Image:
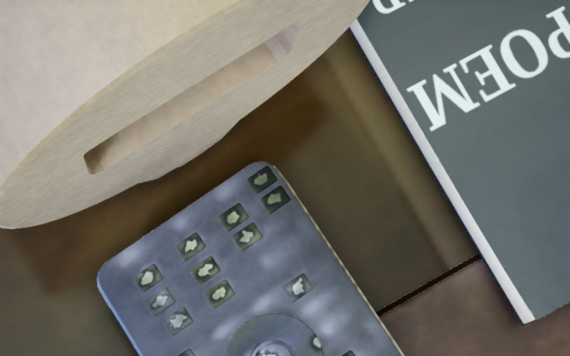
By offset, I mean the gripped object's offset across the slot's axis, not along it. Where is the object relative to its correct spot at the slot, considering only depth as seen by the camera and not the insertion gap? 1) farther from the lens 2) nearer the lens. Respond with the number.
1

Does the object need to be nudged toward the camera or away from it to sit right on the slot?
Toward it

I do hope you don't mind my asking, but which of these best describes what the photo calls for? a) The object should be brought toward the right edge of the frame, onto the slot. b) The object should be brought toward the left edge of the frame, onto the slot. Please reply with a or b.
a

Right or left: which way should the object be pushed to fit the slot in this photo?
It should be pushed to the right.

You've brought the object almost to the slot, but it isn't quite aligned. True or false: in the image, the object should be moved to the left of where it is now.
False

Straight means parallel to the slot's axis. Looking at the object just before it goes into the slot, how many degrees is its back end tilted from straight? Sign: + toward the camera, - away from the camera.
+7°

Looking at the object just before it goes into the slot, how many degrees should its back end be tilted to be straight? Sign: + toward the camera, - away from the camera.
-7°

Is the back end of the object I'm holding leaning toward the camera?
Yes.
